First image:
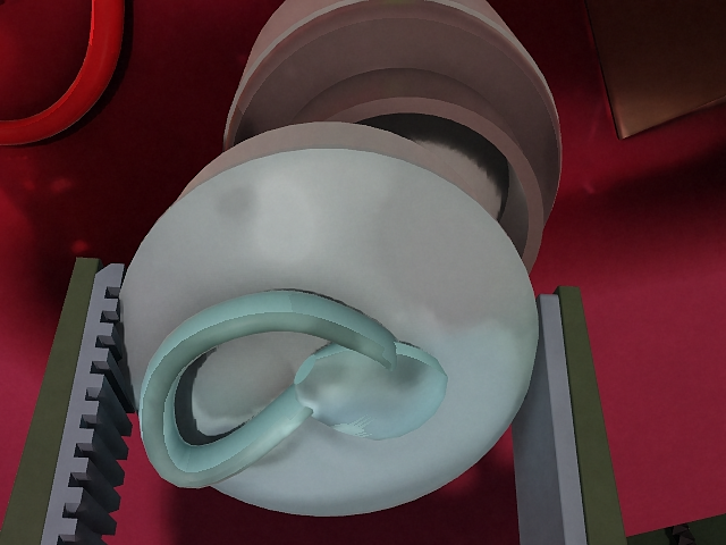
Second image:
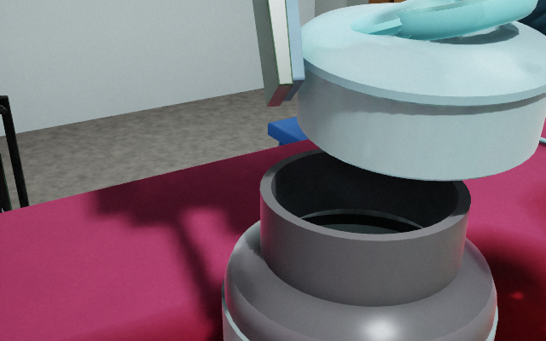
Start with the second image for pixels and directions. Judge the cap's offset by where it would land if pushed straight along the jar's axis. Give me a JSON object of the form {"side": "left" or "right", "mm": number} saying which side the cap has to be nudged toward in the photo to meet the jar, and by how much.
{"side": "left", "mm": 11.9}
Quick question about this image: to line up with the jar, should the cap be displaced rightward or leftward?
It should be displaced leftward.
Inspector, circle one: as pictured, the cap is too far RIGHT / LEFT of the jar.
Right
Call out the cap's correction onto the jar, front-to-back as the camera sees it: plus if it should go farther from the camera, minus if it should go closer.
-8.7 mm
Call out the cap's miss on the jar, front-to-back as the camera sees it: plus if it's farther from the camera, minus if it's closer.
+8.7 mm
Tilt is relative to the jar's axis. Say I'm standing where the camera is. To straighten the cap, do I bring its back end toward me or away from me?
Away
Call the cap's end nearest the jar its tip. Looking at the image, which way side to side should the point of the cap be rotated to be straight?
Right
